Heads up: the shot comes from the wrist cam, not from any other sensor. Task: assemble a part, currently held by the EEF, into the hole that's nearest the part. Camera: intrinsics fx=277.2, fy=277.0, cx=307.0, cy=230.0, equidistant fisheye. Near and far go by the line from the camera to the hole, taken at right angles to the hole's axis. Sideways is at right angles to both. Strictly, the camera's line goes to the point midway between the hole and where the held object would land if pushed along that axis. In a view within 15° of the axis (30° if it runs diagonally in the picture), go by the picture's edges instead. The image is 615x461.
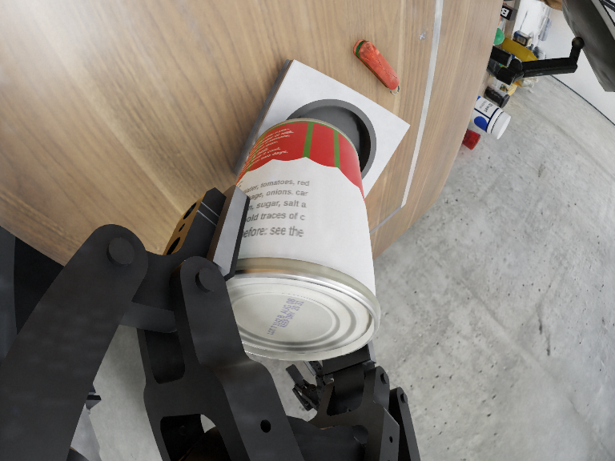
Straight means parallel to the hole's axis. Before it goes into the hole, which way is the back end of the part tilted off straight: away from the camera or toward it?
The back end is tilted 4° away from the camera.

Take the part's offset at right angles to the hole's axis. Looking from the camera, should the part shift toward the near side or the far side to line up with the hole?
Far side

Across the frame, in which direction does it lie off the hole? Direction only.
left

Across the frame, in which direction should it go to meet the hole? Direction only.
right

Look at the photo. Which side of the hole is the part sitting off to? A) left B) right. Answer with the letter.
A

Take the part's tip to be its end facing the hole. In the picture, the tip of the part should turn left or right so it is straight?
left
